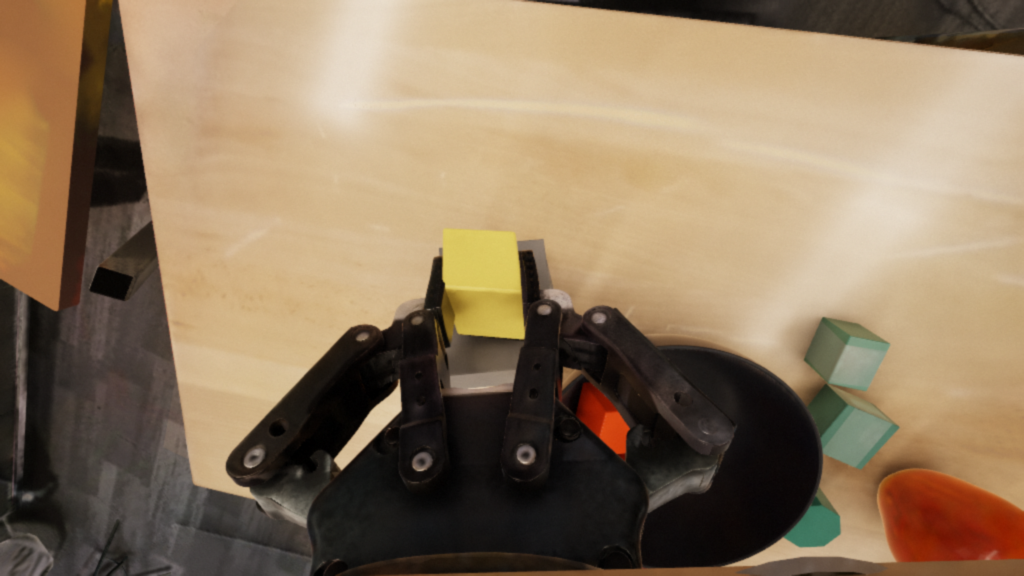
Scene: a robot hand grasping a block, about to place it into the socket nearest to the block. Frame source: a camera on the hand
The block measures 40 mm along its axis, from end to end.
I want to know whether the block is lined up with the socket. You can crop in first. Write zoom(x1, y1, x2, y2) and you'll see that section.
zoom(420, 240, 570, 390)
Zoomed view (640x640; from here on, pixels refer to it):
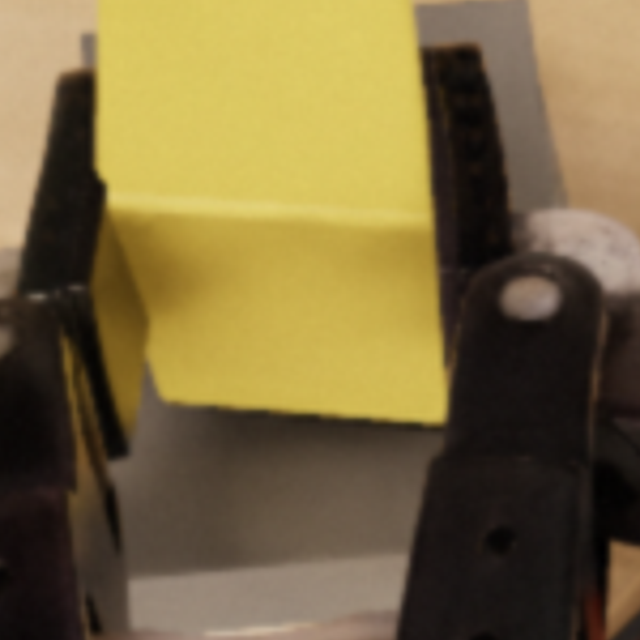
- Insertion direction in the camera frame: [0.01, 0.41, 0.91]
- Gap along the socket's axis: 4 mm
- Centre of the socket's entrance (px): [296, 277]
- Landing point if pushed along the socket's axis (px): [297, 304]

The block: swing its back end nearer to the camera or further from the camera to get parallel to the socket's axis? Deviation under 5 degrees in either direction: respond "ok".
Nearer

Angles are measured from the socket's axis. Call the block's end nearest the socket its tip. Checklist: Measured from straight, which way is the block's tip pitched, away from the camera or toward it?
The tip is pitched 11° toward the camera.
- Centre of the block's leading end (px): [295, 291]

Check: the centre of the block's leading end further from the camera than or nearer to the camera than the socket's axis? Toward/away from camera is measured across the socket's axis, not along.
Nearer
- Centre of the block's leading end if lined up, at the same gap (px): [294, 263]
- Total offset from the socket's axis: 3 mm
